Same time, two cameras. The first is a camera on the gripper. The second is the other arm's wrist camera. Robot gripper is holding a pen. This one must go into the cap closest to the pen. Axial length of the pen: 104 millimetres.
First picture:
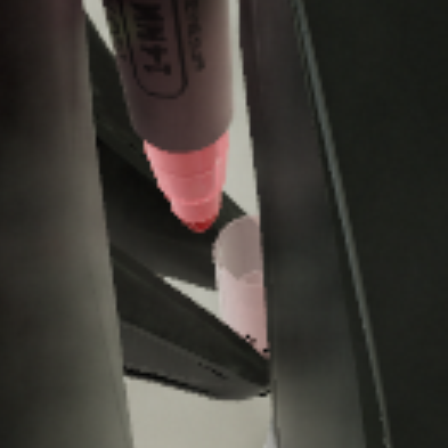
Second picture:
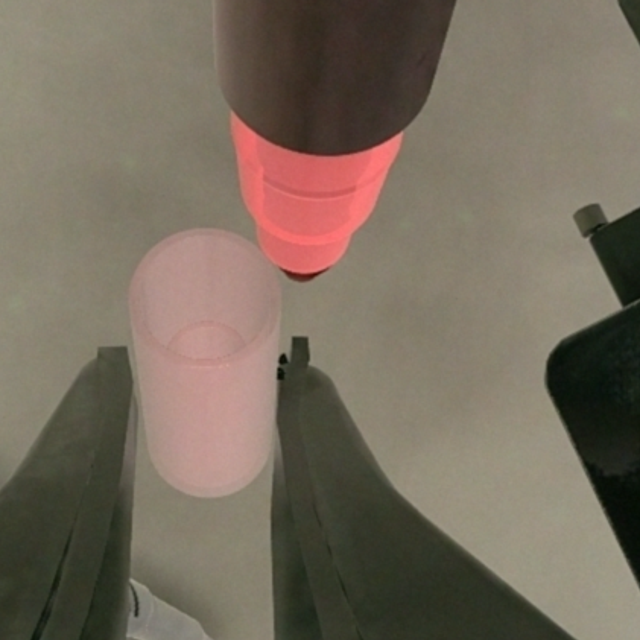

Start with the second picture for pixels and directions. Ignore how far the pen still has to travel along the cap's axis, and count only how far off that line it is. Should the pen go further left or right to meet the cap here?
left
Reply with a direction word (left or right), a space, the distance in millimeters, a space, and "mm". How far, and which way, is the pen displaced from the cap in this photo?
right 7.2 mm
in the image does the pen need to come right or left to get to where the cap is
left
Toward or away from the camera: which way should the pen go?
Away from the camera
